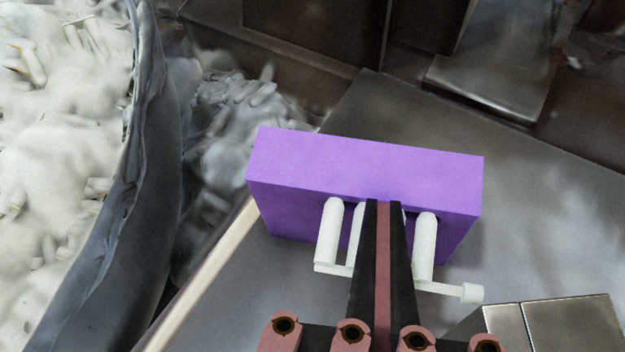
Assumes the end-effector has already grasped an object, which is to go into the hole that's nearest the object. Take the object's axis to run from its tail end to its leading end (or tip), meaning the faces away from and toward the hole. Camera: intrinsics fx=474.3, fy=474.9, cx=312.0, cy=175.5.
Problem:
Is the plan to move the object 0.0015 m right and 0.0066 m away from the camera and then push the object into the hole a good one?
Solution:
Not yet. Swing the object's tail end 3.2 degrees toward the camera, pivoting on its leading end. Then make that move, and slide it straight in.
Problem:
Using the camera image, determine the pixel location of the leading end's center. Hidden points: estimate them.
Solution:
[381, 206]
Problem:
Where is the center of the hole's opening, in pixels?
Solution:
[383, 211]
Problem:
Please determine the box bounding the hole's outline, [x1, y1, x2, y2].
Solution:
[328, 200, 441, 223]
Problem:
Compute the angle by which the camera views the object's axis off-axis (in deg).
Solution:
71.2
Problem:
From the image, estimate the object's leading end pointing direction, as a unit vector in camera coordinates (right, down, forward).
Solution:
[0.19, -0.91, 0.36]
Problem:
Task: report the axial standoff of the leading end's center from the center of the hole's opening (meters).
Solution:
0.0006
